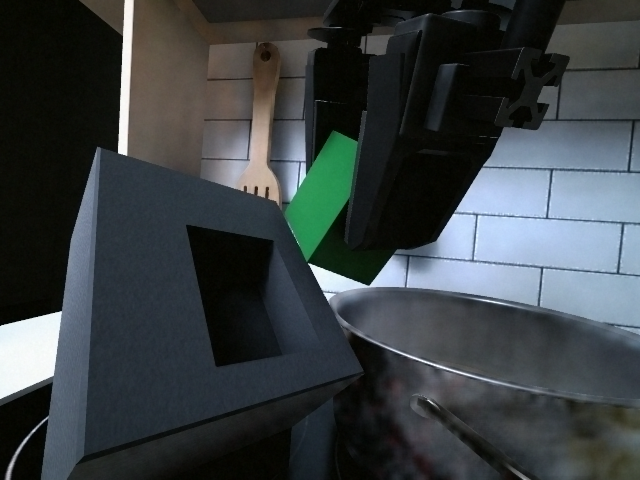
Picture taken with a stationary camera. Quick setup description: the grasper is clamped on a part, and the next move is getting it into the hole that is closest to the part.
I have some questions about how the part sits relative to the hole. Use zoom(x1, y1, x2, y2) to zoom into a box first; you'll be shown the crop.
zoom(150, 80, 530, 460)
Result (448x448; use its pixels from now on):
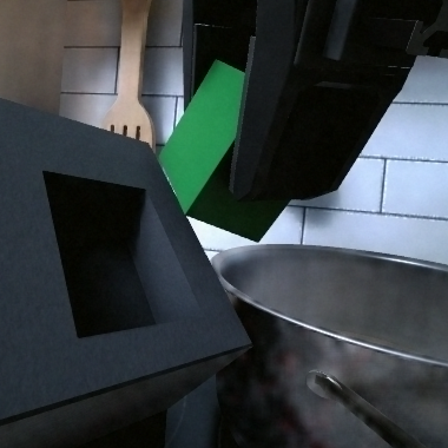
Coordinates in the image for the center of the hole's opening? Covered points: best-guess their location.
(121, 242)
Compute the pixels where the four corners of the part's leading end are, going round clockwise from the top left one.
(158, 156), (216, 183), (258, 243), (184, 215)
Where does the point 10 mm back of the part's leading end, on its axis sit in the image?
(221, 170)
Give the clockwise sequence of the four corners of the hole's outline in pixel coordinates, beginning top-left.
(42, 170), (146, 189), (203, 316), (77, 338)
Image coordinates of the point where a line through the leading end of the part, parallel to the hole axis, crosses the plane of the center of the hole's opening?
(191, 211)
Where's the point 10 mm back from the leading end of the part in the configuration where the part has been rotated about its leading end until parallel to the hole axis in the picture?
(223, 174)
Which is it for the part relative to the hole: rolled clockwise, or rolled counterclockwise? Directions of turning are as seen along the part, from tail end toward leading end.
Clockwise
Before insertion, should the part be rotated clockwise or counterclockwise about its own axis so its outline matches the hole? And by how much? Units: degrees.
18 deg counterclockwise
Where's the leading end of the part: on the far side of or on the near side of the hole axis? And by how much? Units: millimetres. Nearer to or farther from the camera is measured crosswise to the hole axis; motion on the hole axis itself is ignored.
33 mm to the far side
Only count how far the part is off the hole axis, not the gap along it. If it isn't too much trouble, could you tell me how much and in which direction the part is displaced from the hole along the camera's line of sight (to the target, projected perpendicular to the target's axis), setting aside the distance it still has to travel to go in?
33 mm away from the camera
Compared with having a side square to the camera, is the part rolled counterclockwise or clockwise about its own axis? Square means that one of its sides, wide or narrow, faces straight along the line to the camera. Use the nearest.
Counterclockwise
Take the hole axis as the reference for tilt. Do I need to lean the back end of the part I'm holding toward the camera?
Yes.
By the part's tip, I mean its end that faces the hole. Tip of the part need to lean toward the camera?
No
